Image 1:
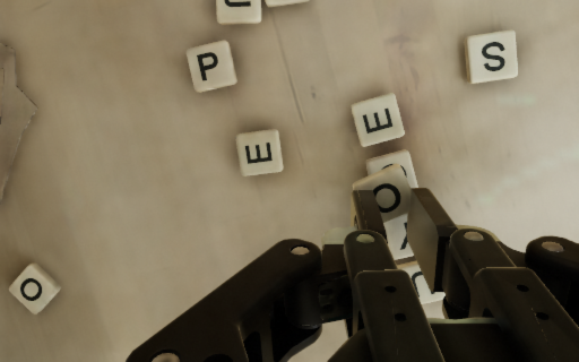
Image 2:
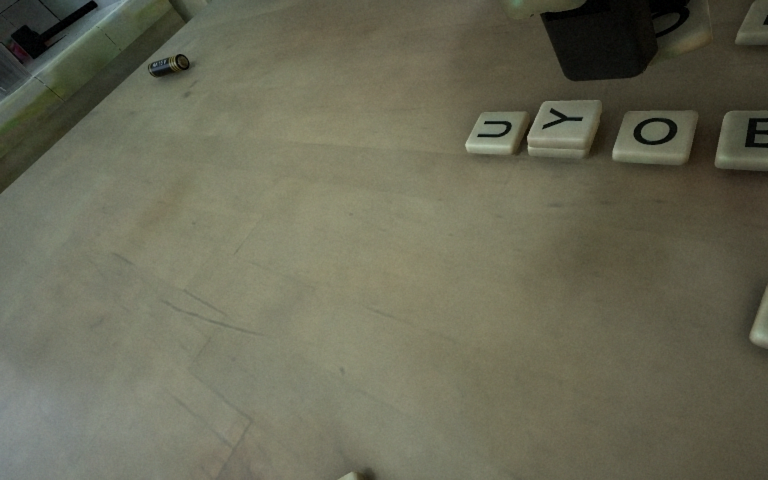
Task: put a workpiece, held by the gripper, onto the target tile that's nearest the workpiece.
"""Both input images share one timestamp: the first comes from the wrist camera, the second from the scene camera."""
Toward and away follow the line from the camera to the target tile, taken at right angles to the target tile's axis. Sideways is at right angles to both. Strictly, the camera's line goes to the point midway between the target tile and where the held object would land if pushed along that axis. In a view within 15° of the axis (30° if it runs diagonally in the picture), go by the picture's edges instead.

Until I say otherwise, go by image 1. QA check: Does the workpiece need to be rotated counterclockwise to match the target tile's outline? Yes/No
No
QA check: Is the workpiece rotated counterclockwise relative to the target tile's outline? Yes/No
Yes
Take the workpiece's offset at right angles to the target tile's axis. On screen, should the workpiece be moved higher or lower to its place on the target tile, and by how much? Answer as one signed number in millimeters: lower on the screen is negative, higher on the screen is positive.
+3.3 mm
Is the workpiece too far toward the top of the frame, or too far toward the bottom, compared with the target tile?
Too far toward the bottom
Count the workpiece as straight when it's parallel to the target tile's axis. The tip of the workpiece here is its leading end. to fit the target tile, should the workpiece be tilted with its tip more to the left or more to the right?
right
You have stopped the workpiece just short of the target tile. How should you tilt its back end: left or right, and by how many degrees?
Left, 7°
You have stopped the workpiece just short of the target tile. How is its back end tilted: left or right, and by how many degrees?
Right, 7°
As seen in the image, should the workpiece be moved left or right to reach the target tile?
Right
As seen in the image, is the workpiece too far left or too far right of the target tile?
Too far left
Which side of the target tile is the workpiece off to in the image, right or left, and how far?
Left, 5.7 mm
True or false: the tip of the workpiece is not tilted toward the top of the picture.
False
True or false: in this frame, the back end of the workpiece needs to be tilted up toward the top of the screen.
True
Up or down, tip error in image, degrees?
Up 14°
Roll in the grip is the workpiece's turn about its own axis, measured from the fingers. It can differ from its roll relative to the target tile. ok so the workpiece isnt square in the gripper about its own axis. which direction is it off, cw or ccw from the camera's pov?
ccw
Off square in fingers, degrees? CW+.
-25°
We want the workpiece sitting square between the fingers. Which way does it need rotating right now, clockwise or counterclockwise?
It needs rotating clockwise, by 25°.
